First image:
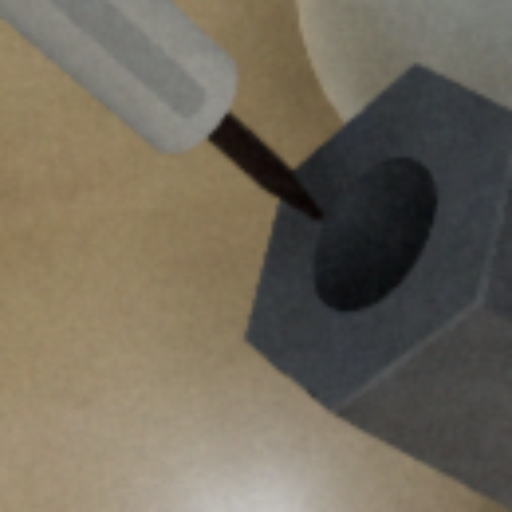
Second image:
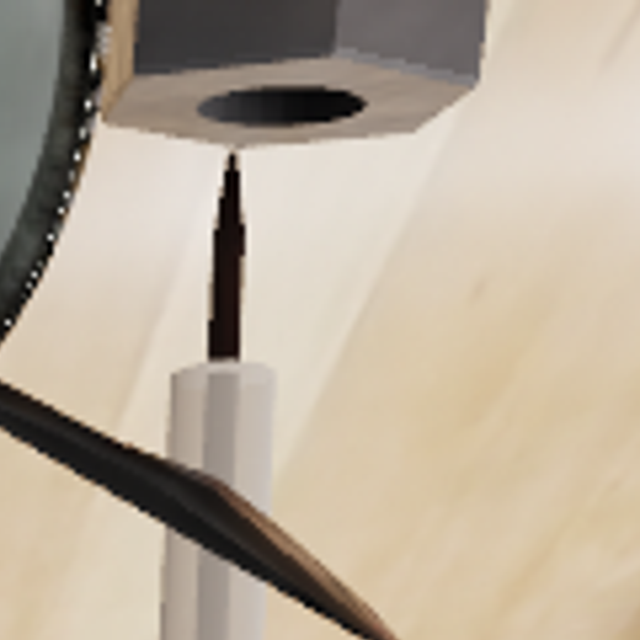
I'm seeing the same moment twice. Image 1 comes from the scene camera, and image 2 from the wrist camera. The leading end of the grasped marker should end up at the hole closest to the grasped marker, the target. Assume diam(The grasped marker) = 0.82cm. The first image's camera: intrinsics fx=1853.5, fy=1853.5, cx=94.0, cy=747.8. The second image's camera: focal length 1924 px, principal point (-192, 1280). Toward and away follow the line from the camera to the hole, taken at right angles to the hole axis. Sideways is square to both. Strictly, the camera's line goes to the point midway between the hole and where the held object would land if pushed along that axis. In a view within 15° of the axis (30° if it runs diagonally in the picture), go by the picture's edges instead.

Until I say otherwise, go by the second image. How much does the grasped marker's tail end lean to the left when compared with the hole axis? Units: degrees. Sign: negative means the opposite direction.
-3
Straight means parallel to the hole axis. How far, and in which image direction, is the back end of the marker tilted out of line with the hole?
3° to the right
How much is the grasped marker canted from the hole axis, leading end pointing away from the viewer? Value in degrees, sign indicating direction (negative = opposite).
+8
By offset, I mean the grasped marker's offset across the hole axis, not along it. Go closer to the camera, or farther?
Closer.
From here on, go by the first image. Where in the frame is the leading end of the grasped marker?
(319, 216)
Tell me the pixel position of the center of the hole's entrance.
(372, 234)
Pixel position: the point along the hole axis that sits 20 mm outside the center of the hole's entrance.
(181, 113)
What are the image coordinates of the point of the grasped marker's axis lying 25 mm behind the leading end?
(110, 29)
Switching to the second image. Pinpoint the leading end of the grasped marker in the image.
(232, 152)
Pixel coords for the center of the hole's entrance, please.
(280, 107)
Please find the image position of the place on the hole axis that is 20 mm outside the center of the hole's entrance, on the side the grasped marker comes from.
(253, 399)
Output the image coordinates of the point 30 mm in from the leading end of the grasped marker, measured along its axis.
(214, 563)
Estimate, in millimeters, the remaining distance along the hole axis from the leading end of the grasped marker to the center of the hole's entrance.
3 mm
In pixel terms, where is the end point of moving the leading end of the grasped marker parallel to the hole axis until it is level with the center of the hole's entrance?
(235, 114)
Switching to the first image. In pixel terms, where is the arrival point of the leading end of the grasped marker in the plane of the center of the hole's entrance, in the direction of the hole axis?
(341, 230)
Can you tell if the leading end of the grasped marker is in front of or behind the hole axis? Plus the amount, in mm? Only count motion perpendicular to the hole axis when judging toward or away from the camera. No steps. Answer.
behind, 4 mm
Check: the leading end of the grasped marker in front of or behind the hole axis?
behind
